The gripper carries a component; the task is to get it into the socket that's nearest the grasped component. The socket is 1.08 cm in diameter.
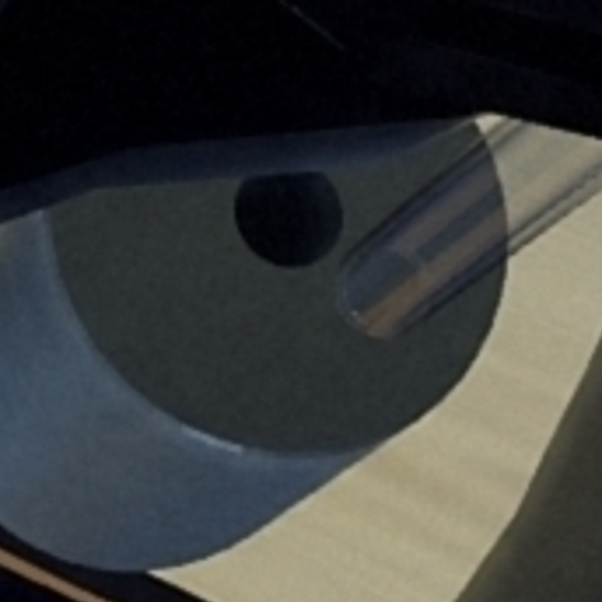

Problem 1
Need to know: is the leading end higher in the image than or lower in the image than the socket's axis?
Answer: Lower

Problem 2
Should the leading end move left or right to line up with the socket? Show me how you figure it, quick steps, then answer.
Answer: Leading end at (382, 288), socket at (289, 212)
Gap along the axis ≈ 2.4 mm
Pushed straight in, it lands at (373, 295)
Its miss has a component of 93.2 px right
Scale that way ≈ 10.14 px/mm
Offset = 93.2 / 10.14 = 9.2 mm
Answer: Left

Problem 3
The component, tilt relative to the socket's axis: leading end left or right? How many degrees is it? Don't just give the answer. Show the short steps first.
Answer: Leading end at (382, 288)
30 mm back along its center line: (487, 203)
If it were straight, that would be at (514, 181)
The difference has a component of 24.3 px left
At about 10.99 px/mm, that's 24.3 / 10.99 = 2.2 mm
Its rear end leans asin(2.2 / 30) = 4° that way, so its leading end points right
Answer: Right, 4°

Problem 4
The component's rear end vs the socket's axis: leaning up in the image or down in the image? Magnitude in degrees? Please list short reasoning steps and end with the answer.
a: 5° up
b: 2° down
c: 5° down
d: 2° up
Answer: Leading end at (382, 288)
30 mm back along its center line: (487, 203)
If it were straight, that would be at (514, 181)
The difference has a component of 27.2 px down in the image
At about 11.07 px/mm, that's 27.2 / 11.07 = 2.5 mm
Its rear end leans asin(2.5 / 30) = 5° that way, so its leading end points up in the image
Answer: c

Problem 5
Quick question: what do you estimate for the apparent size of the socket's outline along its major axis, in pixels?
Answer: 114 px

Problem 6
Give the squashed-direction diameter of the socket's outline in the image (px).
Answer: 105 px

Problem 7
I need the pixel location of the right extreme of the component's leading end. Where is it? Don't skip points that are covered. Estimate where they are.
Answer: (430, 296)

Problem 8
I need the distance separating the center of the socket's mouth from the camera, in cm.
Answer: 24.6 cm

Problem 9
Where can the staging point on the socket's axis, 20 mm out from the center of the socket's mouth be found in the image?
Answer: (367, 139)

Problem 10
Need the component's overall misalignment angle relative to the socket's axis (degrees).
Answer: 6°
